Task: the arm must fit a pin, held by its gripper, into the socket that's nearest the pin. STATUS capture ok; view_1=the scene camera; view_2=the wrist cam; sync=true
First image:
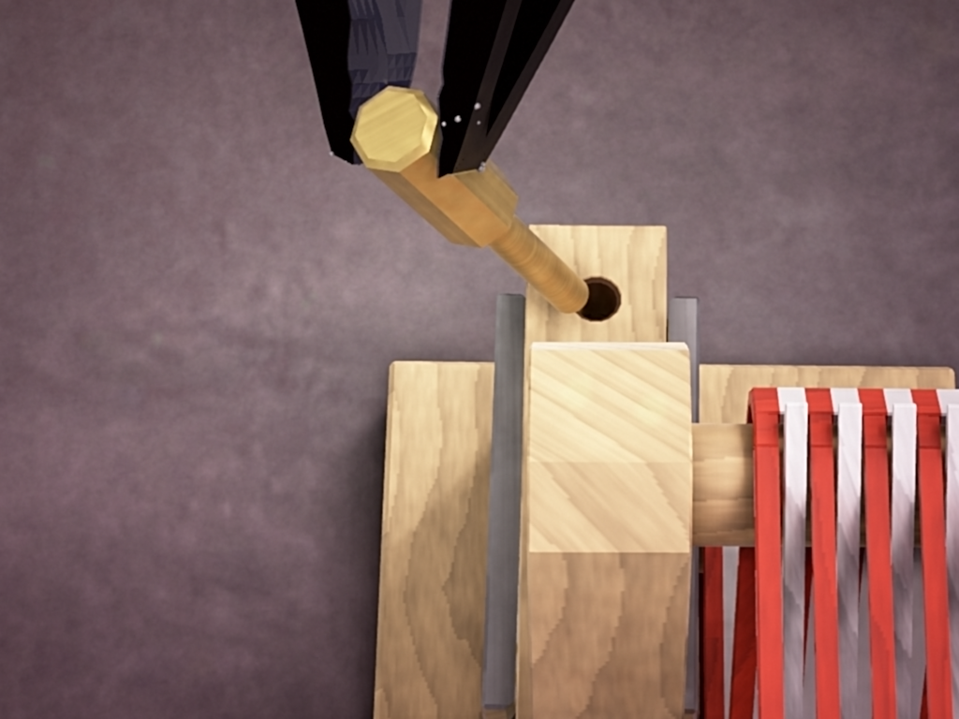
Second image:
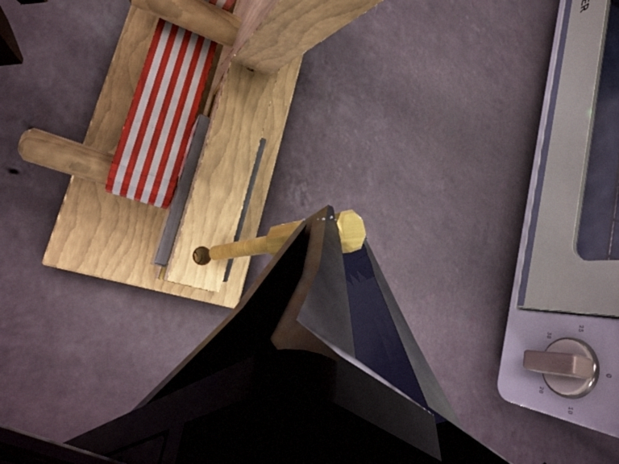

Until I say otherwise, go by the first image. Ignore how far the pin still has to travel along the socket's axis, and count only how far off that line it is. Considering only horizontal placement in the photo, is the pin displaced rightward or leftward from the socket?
It's displaced leftward.
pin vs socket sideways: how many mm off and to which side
3.6 mm, left
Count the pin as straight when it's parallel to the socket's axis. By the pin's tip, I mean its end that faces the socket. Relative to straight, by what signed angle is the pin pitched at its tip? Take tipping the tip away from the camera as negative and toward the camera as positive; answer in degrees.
-8°
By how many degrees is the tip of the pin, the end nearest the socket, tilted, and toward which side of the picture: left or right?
18° to the right
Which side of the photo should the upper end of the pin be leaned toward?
The right.
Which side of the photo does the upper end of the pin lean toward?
The left.
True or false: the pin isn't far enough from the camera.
True
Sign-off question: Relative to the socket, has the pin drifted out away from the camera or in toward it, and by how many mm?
In toward the camera, 1.7 mm
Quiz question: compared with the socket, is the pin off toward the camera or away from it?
Toward it
